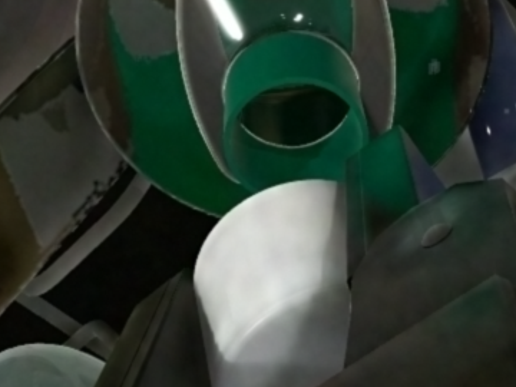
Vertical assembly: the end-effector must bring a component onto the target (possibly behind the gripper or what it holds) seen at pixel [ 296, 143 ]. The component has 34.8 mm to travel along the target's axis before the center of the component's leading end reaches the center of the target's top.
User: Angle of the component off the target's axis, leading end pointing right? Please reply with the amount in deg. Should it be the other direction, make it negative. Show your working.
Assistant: Leading end at (302, 272)
10 mm back along its center line: (322, 330)
If it were straight, that would be at (307, 331)
The difference has a component of 14.6 px right
At about 10.1 px/mm, that's 14.6 / 10.1 = 1.4 mm
Its rear end leans asin(1.4 / 10) = 8° that way, so its leading end points left
Answer: -8

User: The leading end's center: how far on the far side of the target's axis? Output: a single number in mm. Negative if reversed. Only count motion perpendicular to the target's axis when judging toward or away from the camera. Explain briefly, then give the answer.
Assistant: Leading end at (302, 272), target at (296, 143)
Gap along the axis ≈ 34.8 mm
Pushed straight on, it lands at (291, 123)
Its miss has a component of 19.9 px closer to the camera
Scale that way ≈ 6.42 px/mm
Offset = 19.9 / 6.42 = 3.1 mm
Answer: -3.1

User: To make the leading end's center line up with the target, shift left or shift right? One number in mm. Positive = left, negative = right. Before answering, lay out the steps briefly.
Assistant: Leading end at (302, 272), target at (296, 143)
Gap along the axis ≈ 34.8 mm
Pushed straight on, it lands at (291, 123)
Its miss has a component of 3.2 px left
Scale that way ≈ 7.27 px/mm
Offset = 3.2 / 7.27 = 0.4 mm
Answer: -0.4

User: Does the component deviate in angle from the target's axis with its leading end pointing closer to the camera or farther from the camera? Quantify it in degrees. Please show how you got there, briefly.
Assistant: Leading end at (302, 272)
10 mm back along its center line: (322, 330)
If it were straight, that would be at (307, 331)
The difference has a component of 1.9 px farther from the camera
At about 7.95 px/mm, that's 1.9 / 7.95 = 0.2 mm
Its rear end leans asin(0.2 / 10) = 1° that way, so its leading end points closer to the camera
Answer: Closer, 1°

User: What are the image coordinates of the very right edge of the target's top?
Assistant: (369, 138)

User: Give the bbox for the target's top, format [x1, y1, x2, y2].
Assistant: [222, 77, 368, 205]

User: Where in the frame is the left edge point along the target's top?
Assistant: (222, 149)

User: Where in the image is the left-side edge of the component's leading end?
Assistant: (194, 290)

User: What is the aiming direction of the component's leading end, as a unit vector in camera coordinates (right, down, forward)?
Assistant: [-0.23, -0.50, 0.84]

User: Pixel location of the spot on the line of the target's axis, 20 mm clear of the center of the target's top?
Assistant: (302, 221)

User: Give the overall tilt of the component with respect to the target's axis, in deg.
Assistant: 8°

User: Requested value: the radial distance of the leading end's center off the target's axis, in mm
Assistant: 3.1 mm
